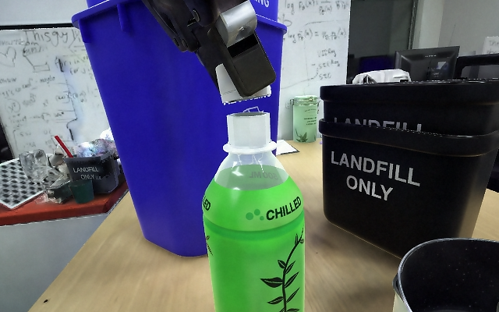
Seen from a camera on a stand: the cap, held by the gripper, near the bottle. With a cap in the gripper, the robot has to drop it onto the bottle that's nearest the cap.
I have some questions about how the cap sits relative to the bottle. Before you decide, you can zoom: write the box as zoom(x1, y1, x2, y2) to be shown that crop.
zoom(180, 60, 280, 160)
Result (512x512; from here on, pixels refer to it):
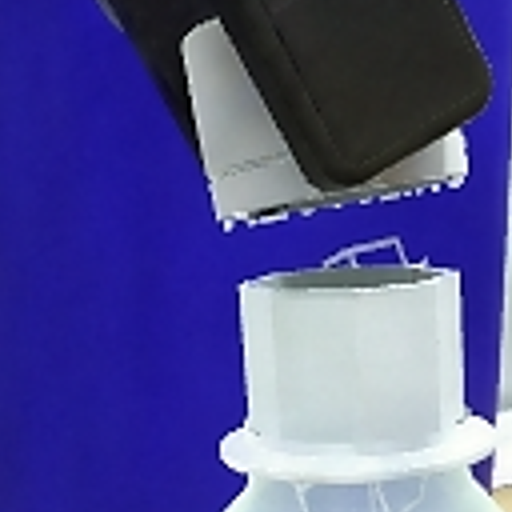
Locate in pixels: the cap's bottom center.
[342, 199]
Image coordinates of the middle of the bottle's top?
[350, 278]
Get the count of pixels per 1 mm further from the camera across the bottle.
1.0
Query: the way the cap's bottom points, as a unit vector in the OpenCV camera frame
[0.18, 0.97, 0.19]
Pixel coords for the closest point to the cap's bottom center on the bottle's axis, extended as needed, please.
[346, 203]
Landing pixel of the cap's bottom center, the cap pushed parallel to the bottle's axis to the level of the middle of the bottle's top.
[346, 270]
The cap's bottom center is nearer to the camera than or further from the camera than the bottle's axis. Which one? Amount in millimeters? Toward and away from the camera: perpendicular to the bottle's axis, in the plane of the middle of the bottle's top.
Unclear from this view: somewhere between 6.0 mm further and 22.0 mm further. I'd look again from closer, or from another side.
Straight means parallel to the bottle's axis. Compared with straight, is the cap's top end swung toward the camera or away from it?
The top end is swung away from the camera.
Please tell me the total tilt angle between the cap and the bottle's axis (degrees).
9
